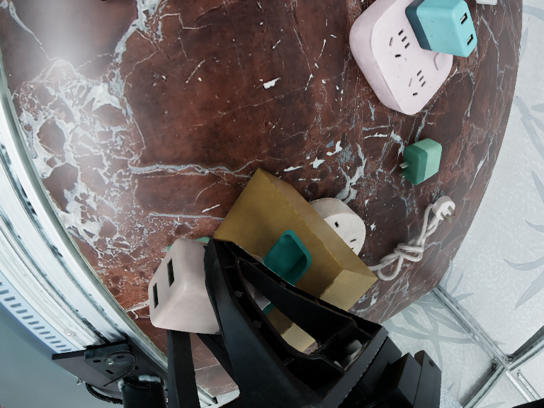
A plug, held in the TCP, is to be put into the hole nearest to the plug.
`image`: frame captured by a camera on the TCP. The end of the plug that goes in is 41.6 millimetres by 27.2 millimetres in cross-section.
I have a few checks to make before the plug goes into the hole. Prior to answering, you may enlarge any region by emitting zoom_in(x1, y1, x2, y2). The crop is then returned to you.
zoom_in(110, 138, 380, 408)
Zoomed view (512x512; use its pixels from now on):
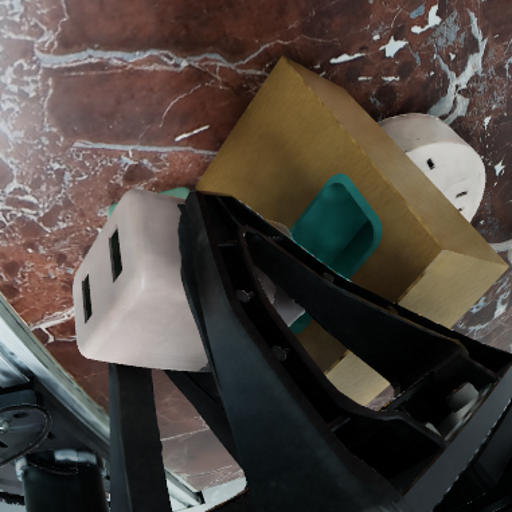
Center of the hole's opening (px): [315, 254]
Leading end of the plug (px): [302, 306]
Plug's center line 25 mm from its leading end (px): [231, 298]
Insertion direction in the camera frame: [0.73, 0.33, 0.60]
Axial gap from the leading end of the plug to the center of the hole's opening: 0.5 cm
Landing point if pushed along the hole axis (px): [315, 307]
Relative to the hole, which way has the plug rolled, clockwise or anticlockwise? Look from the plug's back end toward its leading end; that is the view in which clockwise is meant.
Clockwise
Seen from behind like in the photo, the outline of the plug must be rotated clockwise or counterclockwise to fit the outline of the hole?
counterclockwise
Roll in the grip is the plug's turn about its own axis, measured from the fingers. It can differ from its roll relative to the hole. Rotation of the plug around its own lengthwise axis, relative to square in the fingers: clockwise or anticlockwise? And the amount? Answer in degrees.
2 deg clockwise
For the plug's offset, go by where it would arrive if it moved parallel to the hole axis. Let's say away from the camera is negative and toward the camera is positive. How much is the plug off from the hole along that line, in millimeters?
+4 mm
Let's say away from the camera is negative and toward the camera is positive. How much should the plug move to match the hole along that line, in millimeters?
-4 mm
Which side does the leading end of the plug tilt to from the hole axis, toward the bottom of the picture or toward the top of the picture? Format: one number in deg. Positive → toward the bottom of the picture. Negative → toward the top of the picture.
-1
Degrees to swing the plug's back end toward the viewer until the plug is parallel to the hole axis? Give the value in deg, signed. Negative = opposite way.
-1
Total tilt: 2 deg
